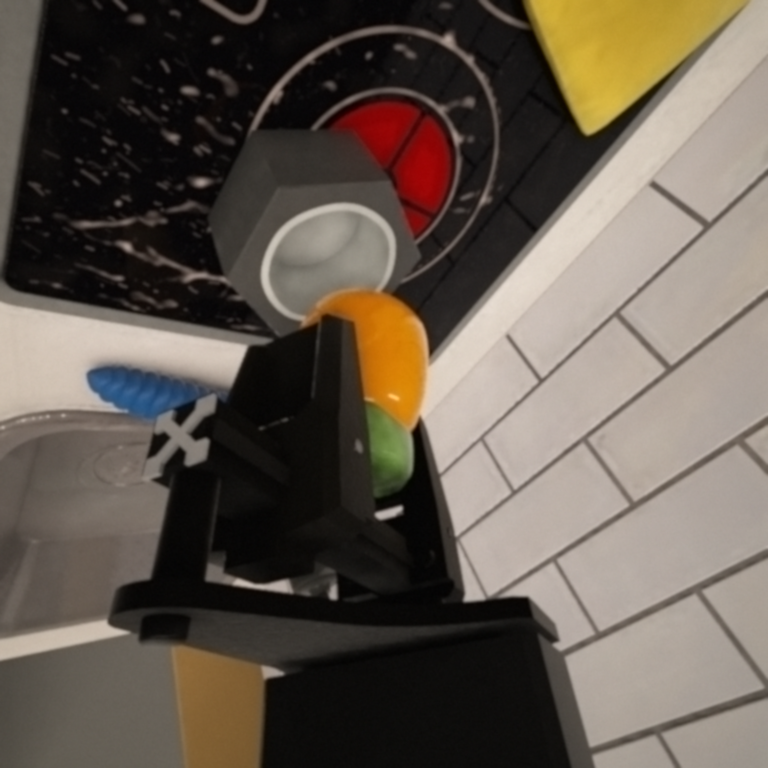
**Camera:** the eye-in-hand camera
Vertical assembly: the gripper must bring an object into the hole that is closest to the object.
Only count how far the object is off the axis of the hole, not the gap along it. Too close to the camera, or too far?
Too far.
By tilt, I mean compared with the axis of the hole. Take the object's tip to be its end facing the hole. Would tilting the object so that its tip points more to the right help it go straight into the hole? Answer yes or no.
no
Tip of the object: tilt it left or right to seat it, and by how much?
Left by 28°
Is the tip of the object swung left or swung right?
It's swung right.
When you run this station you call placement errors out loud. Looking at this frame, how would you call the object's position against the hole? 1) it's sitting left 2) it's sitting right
2
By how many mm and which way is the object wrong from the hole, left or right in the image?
2.2 mm right
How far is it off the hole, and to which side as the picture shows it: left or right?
2.2 mm to the right
